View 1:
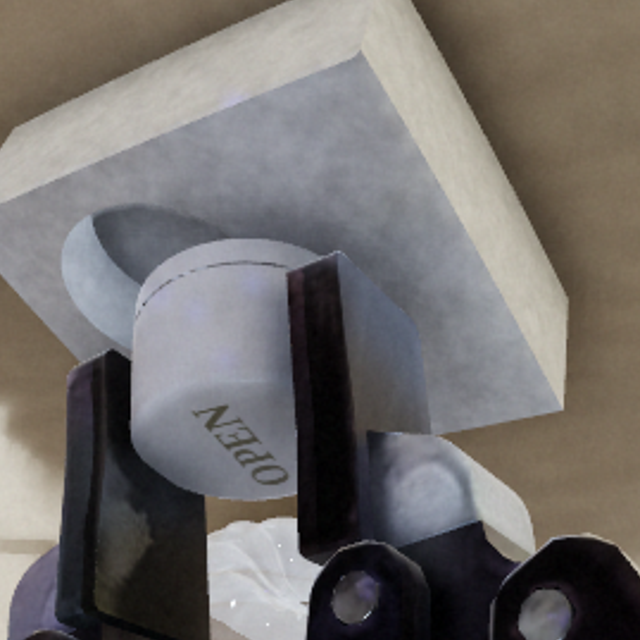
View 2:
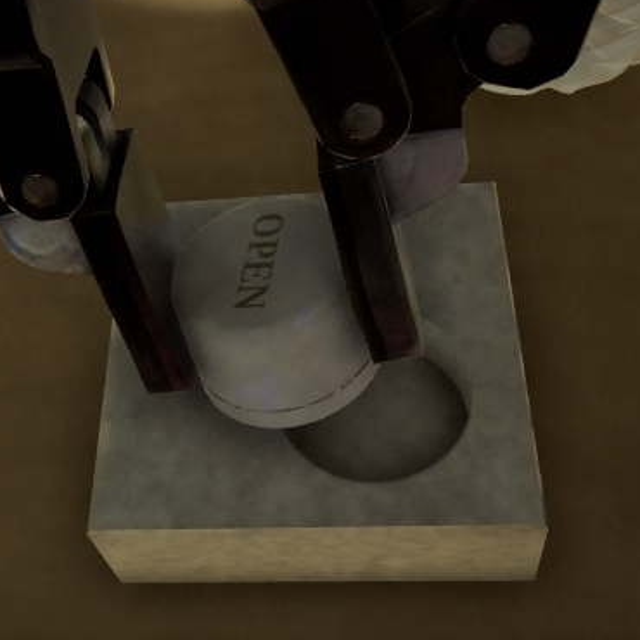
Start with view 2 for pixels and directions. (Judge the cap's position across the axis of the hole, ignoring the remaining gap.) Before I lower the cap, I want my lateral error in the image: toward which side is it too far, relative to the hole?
The left.

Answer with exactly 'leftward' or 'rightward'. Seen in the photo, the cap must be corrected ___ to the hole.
rightward

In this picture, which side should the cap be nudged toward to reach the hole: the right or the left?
It should be nudged toward the right.

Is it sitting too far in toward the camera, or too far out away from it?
Too far out away from it

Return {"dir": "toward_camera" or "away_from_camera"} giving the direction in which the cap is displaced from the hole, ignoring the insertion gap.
{"dir": "away_from_camera"}

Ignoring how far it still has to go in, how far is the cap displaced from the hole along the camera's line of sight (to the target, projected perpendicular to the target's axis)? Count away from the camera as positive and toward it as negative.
+6.7 mm

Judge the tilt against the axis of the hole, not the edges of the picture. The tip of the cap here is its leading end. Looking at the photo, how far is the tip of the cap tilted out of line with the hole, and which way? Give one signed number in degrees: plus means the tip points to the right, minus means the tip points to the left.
7°

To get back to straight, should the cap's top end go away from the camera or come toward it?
Toward
